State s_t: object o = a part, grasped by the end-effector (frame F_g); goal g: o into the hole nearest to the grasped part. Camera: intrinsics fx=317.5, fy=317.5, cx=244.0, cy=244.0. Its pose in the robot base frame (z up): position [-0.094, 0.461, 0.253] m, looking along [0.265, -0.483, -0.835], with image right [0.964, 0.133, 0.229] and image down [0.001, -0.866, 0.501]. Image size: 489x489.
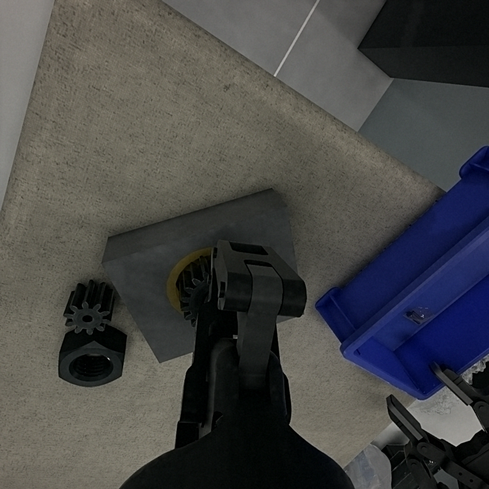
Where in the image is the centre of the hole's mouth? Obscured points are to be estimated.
(213, 286)
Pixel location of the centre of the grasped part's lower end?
(216, 284)
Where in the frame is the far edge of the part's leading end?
(223, 312)
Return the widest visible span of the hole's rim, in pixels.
75
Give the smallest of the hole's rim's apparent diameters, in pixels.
58
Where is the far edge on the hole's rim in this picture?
(219, 312)
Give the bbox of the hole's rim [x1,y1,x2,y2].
[175, 254, 249, 314]
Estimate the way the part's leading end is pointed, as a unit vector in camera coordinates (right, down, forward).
[-0.22, -0.44, 0.87]
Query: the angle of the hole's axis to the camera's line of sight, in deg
39
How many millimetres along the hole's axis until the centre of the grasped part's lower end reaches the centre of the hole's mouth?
3.3 mm
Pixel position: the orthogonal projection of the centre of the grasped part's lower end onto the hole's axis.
(213, 289)
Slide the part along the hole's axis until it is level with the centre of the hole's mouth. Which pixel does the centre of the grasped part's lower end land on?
(216, 281)
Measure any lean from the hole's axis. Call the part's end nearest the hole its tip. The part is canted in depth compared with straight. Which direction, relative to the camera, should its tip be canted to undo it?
Toward the camera
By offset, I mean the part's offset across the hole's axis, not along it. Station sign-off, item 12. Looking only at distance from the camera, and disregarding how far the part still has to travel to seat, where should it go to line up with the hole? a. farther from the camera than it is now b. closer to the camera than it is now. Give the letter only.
a
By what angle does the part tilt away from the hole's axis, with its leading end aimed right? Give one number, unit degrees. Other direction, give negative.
0
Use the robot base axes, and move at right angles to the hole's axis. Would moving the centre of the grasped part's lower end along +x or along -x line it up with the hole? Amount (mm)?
1.7 mm -x
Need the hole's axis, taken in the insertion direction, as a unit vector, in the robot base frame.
[0.00, 0.00, -1.00]
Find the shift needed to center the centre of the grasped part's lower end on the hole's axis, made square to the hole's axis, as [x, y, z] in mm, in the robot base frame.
[-1.7, -3.9, 0.0]
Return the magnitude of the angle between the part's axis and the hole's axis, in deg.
4
